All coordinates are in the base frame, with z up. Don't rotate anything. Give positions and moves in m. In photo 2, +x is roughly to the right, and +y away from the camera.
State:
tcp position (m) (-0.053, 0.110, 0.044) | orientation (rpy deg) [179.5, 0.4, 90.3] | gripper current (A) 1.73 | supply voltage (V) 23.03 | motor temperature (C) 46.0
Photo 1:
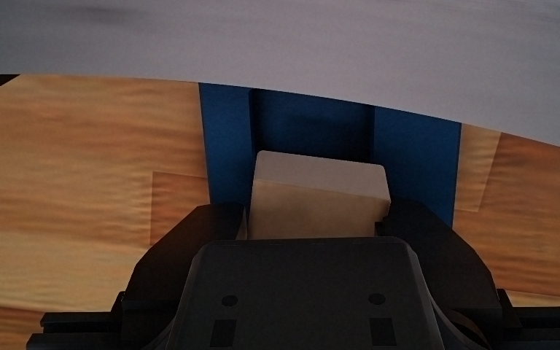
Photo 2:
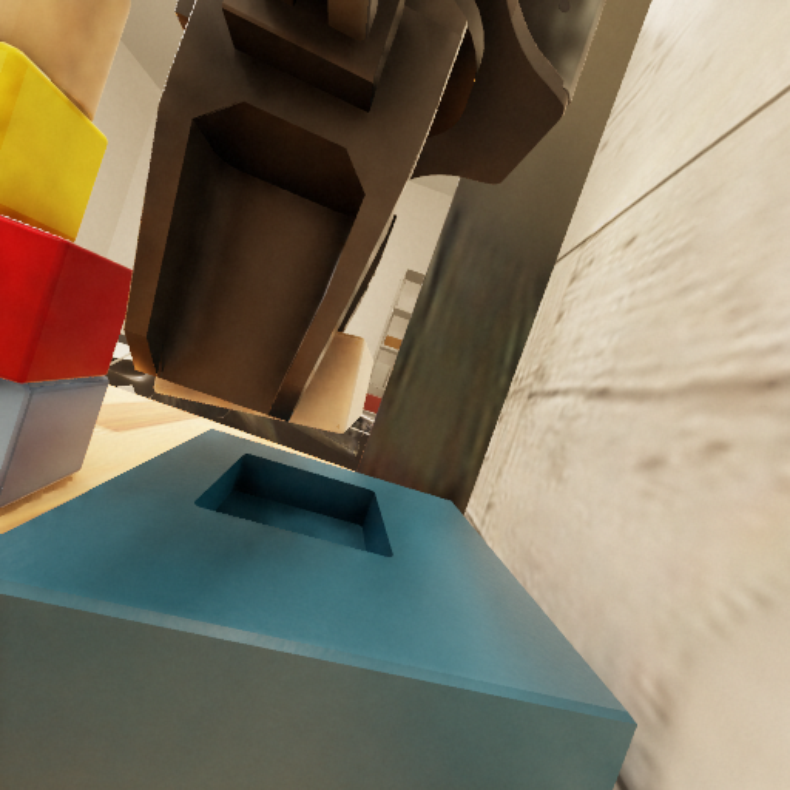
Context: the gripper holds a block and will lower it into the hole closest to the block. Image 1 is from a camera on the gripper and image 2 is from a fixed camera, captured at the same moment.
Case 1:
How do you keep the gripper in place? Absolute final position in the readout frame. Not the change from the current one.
(-0.053, 0.110, 0.044)
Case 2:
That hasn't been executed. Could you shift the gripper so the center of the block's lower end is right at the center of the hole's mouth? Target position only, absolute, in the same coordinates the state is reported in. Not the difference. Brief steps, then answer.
Now at (-0.053, 0.110, 0.044)
Move by (0.010, 0.000, -0.015)
x: -0.053 + 0.010 = -0.043
y: 0.110 + 0.000 = 0.110
z: 0.044 - 0.015 = 0.029
Final answer: (-0.043, 0.110, 0.029)
